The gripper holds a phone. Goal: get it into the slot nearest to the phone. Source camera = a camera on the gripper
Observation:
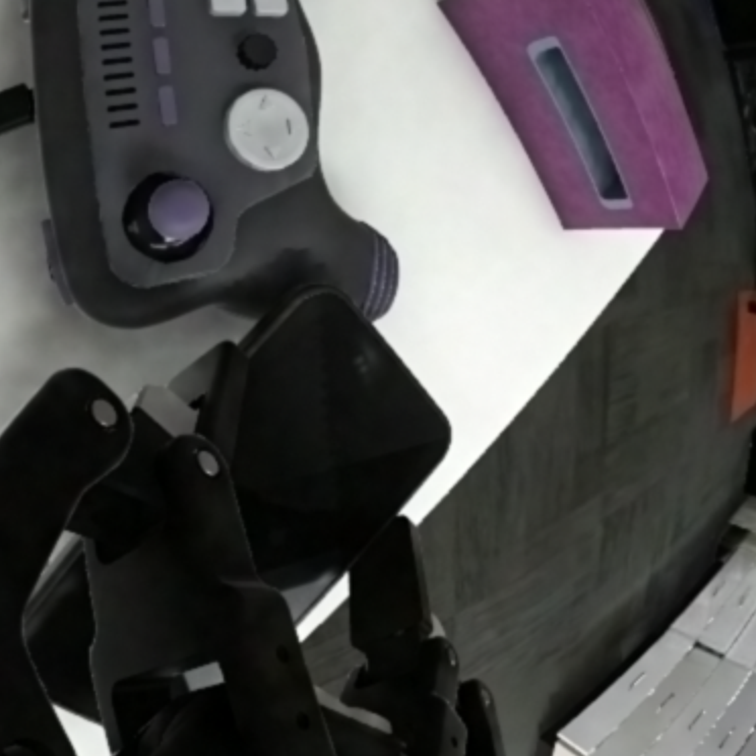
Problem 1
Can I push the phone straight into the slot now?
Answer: No. Swing the phone's rear end 5.4° towards the camera, pivoting on its leading end. Move the phone 5.6 mm left and 7.4 mm away from the camera. Then guide it straight in.
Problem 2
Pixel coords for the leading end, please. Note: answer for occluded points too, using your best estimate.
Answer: (394, 357)
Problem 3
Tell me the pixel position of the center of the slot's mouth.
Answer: (583, 127)
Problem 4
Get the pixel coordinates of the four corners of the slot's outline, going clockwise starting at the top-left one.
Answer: (530, 54), (558, 45), (628, 199), (601, 200)
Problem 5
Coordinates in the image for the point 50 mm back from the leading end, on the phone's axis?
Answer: (270, 497)
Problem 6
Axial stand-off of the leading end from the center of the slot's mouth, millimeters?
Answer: 138.8 mm
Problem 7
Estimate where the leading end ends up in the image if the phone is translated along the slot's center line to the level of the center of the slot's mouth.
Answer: (603, 126)
